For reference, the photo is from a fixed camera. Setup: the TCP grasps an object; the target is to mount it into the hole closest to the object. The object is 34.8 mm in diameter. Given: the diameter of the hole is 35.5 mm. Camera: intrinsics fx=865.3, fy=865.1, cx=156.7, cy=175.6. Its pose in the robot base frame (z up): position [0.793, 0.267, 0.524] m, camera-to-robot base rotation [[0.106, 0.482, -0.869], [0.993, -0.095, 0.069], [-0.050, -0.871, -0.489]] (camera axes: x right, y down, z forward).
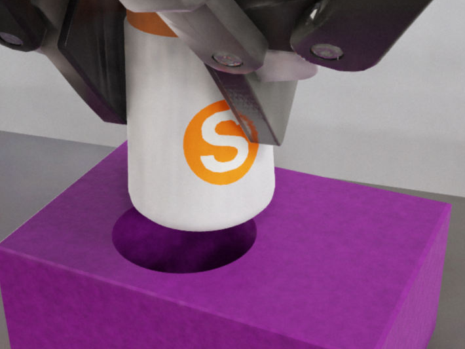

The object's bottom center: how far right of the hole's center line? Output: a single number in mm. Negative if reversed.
4.6

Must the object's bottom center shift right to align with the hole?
No

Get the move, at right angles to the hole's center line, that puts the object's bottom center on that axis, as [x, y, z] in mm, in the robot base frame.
[-0.2, -4.6, 0.0]

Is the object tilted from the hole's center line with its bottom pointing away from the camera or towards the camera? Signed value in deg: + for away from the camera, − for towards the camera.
1

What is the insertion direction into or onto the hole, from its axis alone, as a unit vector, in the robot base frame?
[0.00, 0.00, -1.00]

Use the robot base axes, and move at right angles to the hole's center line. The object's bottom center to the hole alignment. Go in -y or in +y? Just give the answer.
-y

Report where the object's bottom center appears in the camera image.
(201, 196)

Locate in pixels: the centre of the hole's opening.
(184, 230)

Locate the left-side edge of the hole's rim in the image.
(111, 233)

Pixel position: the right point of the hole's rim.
(256, 228)

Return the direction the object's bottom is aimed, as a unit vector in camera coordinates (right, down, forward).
[0.06, 0.87, 0.50]

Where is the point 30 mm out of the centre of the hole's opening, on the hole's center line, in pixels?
(179, 120)

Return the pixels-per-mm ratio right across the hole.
4.1

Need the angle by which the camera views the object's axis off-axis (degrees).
59

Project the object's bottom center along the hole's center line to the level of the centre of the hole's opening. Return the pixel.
(202, 229)

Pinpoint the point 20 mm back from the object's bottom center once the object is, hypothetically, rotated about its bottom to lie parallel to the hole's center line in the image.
(199, 121)
